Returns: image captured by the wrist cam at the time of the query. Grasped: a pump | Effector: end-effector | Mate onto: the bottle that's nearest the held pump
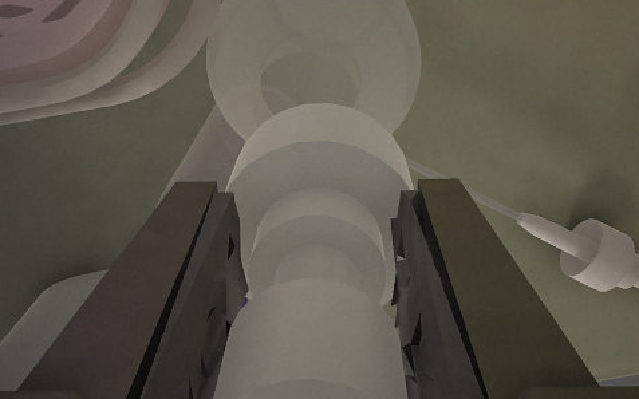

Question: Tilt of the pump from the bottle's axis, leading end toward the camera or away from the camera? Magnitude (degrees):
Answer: 0°
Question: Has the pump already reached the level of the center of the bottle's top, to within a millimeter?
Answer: No
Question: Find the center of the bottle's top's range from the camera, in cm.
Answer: 13.1 cm
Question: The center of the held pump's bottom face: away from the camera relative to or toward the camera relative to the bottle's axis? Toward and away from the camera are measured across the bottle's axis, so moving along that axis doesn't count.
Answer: Away
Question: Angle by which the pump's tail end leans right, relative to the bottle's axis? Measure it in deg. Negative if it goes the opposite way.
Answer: 1
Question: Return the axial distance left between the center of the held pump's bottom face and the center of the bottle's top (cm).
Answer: 4.0 cm
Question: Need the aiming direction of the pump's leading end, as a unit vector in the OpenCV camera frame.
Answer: [0.03, -0.43, 0.90]
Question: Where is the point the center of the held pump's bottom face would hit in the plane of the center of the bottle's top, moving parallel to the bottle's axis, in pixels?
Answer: (330, 100)
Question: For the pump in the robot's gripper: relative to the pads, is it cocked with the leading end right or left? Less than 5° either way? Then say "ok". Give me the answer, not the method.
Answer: ok
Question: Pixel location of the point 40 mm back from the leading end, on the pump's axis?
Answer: (308, 383)
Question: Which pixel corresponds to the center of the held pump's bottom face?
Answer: (321, 186)
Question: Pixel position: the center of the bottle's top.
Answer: (309, 83)
